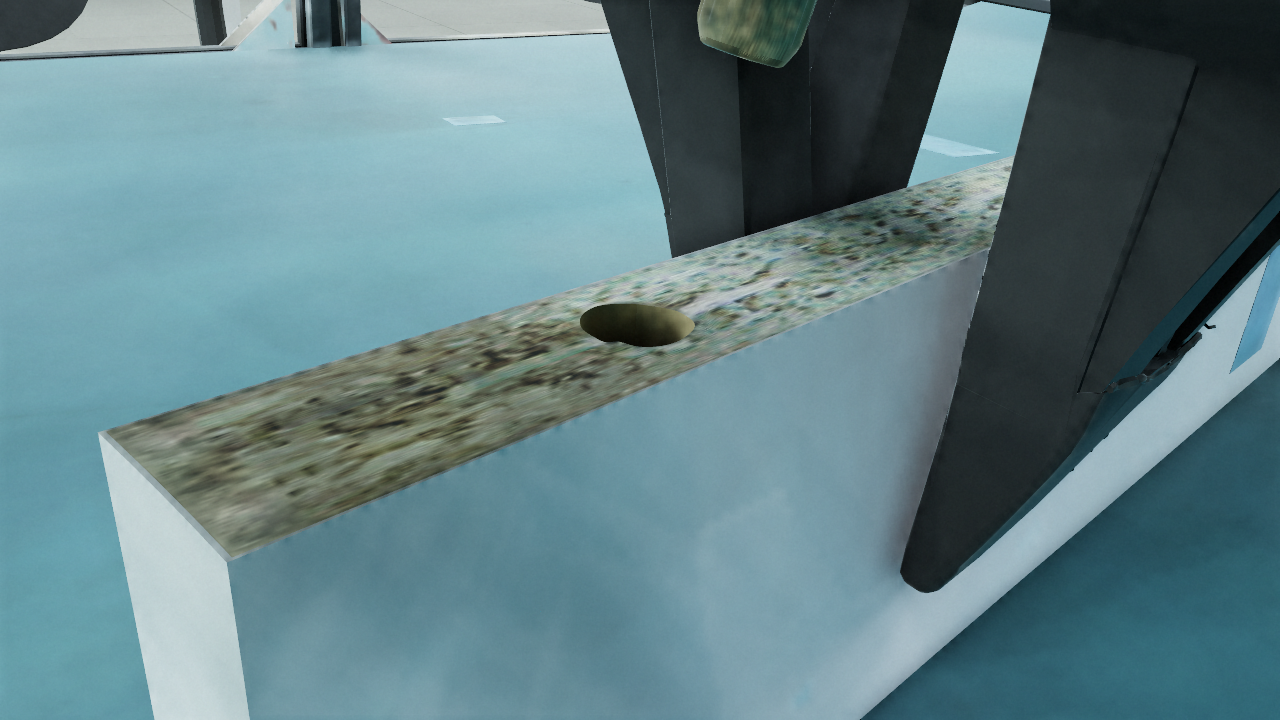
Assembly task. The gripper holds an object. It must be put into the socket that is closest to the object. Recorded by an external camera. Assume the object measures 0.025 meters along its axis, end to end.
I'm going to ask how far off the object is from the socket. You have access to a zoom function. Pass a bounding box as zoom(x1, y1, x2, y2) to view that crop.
zoom(460, 0, 940, 480)
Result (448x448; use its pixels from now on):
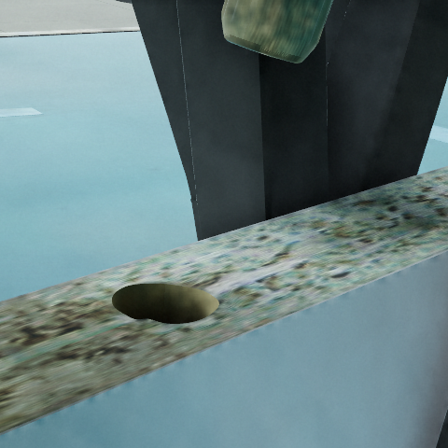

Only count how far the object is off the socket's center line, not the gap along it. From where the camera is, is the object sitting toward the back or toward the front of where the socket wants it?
back

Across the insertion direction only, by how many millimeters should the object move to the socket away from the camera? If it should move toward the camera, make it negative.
-6.3 mm

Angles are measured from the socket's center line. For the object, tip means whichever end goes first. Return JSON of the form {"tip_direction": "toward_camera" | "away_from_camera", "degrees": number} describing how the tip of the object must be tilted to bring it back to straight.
{"tip_direction": "away_from_camera", "degrees": 7}

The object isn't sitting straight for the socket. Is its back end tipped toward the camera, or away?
Away

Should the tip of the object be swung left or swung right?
It should be swung right.

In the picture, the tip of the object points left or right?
left

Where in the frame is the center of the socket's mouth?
(165, 302)

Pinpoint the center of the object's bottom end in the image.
(262, 53)

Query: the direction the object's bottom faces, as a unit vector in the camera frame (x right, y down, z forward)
[-0.29, 0.90, 0.33]

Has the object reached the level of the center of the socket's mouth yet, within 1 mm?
no

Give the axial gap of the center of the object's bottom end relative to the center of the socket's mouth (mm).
18.4 mm

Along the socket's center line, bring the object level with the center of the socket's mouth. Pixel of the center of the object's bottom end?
(238, 277)

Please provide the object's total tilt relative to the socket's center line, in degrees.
14°
